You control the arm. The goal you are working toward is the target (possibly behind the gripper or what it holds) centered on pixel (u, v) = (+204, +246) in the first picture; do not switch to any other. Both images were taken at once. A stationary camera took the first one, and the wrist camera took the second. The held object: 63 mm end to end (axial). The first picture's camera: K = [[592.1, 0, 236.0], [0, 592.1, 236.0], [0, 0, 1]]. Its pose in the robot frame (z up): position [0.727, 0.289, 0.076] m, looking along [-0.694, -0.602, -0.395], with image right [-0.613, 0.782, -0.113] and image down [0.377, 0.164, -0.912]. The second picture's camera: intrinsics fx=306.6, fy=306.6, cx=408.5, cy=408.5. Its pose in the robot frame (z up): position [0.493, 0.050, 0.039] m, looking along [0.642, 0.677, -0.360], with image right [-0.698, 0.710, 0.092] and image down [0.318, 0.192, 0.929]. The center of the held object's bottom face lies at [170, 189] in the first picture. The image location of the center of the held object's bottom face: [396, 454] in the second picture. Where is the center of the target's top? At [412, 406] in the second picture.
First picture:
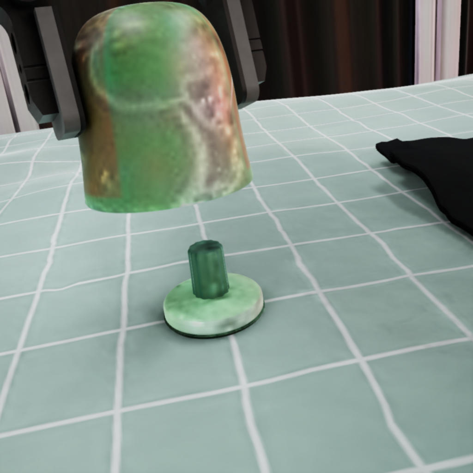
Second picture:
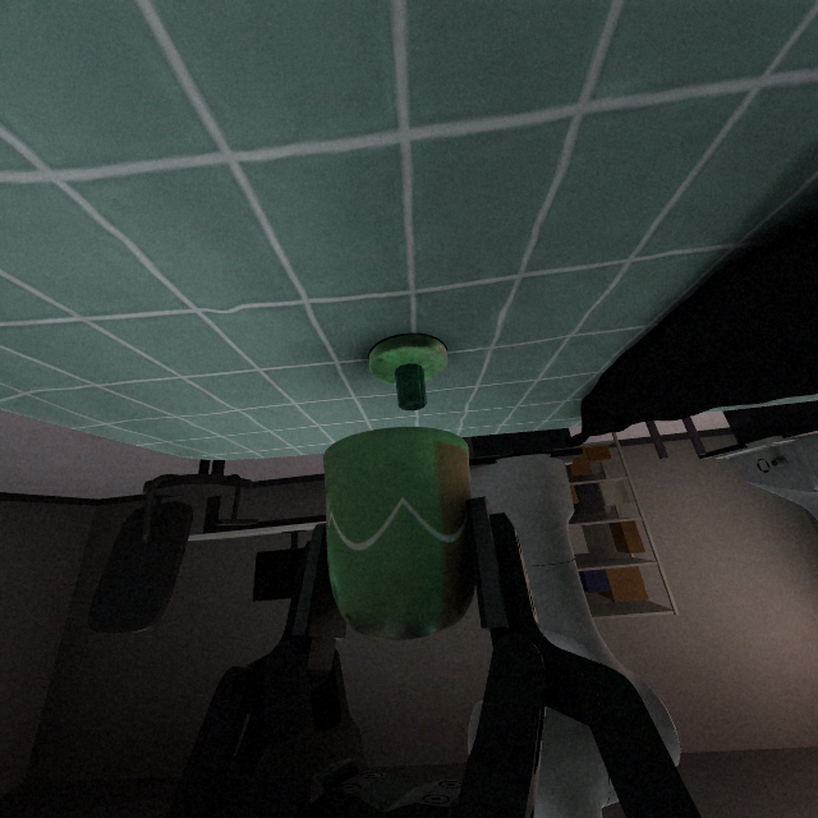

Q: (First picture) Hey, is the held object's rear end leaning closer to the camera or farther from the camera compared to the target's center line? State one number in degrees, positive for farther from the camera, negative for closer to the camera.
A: +6
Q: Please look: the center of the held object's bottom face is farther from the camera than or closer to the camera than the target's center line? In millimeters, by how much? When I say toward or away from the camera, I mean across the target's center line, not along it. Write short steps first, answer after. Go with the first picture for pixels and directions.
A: The first picture: leading end at [170, 189], target at [204, 246]
The second picture: leading end at [396, 454], target at [412, 406]
Let g be the gap along the axis, d the offset away from the first picture's camera, and s the offset to the right in the first picture
s ≈ -9.1 mm
In the first picture it looks 21.8 mm out along the axis: 0.92 g + 0.4 d + 0.01 s = 21.8
In the second picture it looks 19.6 mm out along the axis: 0.93 g - 0.36 d + 0.01 s = 19.6
Solving: g = 22.4 mm, d = 3.2 mm
Answer: farther, 3.2 mm
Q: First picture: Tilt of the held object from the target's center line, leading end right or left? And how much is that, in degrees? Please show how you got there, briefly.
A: Leading end at [170, 189]
50 mm back along its center line: [146, 45]
If it were straight, that would be at [146, 46]
The difference has a component of 0.0 px right
At about 3.03 px/mm, that's 0.0 / 3.03 = 0.0 mm
Its rear end leans asin(0.0 / 50) = 0° that way
Answer: 0°
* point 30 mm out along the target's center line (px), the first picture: [193, 168]
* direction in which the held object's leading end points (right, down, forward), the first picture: [0.13, 0.95, 0.30]
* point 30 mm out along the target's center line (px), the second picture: [419, 471]
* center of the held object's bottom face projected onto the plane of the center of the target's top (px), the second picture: [392, 406]
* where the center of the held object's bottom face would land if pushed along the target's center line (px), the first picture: [179, 246]
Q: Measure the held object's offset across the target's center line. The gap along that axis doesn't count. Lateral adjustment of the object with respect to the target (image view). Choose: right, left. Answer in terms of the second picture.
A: Right
